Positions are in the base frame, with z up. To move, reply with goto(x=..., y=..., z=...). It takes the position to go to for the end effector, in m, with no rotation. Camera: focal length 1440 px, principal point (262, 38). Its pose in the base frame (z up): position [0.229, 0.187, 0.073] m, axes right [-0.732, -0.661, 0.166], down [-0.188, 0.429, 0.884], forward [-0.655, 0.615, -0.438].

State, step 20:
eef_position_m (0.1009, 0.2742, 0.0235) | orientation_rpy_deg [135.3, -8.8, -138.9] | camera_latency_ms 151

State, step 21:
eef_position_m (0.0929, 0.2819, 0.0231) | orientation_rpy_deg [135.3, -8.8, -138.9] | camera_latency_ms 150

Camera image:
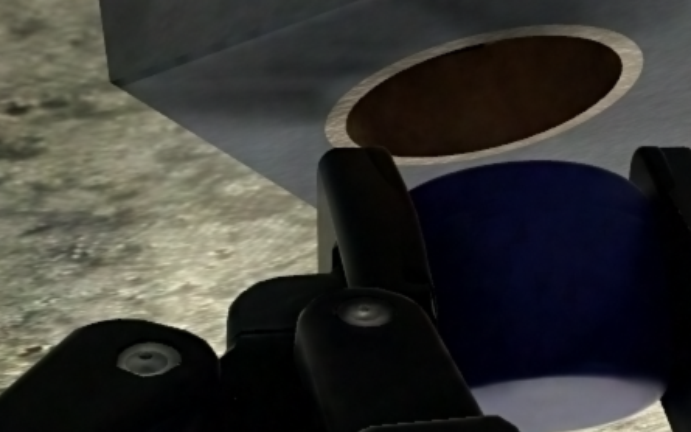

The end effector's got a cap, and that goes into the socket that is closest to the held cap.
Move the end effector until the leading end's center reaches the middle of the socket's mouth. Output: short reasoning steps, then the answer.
Now at (0.0929, 0.2819, 0.0231)
Move by (0.0002, -0.0001, -0.0132)
x: 0.0929 + 0.0002 = 0.0931
y: 0.2819 - 0.0001 = 0.2818
z: 0.0231 - 0.0132 = 0.0099
So: goto(x=0.0931, y=0.2818, z=0.0099)
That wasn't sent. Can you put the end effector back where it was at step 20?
goto(x=0.1009, y=0.2742, z=0.0235)
